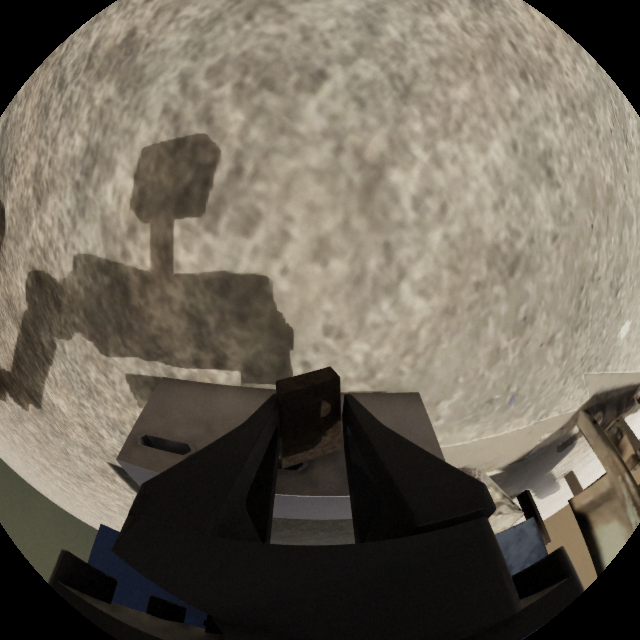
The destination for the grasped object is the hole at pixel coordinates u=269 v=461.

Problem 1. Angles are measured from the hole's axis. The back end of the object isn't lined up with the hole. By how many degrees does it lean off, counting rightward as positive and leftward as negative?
-4°
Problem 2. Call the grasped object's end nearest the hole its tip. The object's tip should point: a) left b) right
a
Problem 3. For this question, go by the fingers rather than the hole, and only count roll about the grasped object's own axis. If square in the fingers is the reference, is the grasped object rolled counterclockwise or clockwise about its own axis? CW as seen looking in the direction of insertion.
Counterclockwise
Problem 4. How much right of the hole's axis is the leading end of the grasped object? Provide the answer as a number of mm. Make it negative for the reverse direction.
23
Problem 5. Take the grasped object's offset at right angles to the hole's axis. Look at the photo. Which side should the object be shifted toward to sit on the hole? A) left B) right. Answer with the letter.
A
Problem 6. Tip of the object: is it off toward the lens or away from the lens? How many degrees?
Toward the lens, 4°
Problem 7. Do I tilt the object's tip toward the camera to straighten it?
No.
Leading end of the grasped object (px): (312,458)
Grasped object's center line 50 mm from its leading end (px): (309,390)
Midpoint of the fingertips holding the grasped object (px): (312,404)
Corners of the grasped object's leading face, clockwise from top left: (281,467), (339,447), (340,448), (282,469)
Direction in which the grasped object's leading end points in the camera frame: [0.00, 0.90, 0.44]
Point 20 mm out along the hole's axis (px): (267,442)
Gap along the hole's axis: 5 mm
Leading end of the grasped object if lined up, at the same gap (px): (269,457)
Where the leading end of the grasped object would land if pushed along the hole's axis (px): (311,462)
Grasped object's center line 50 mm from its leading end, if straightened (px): (318,396)
